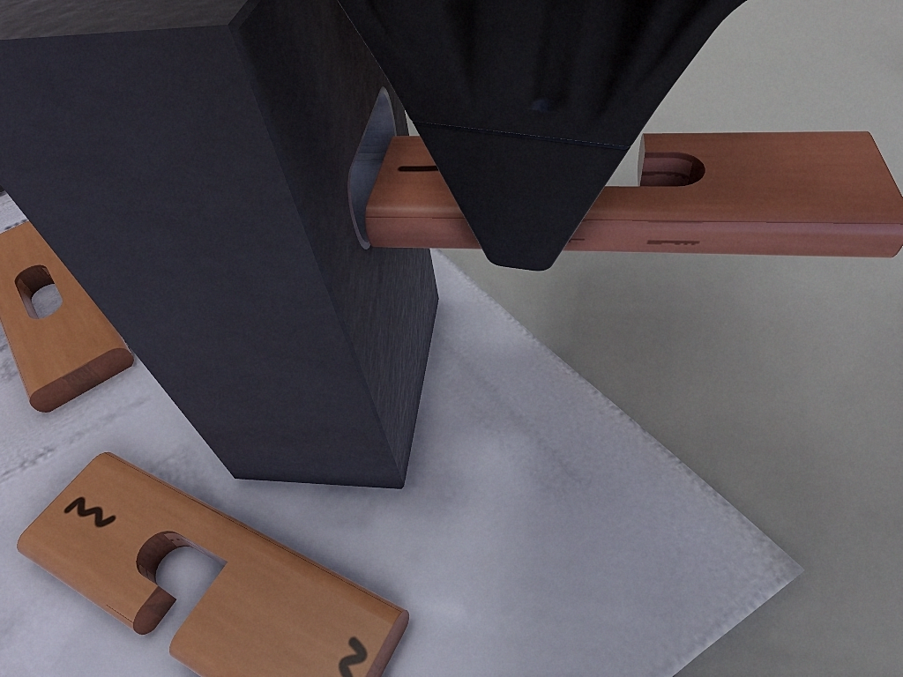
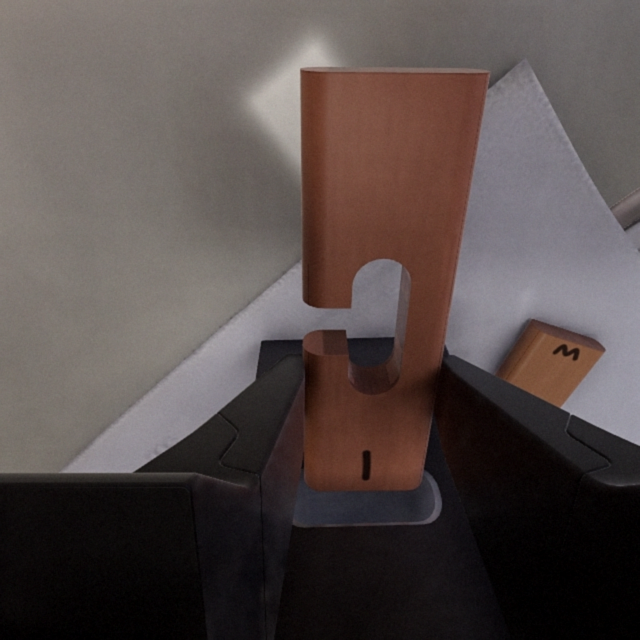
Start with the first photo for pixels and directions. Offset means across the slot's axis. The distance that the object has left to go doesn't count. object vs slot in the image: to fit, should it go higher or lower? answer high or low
high

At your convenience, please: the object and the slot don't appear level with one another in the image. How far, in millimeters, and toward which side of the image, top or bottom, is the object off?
Toward the bottom, 5 mm

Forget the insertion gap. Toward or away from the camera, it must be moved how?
Toward the camera
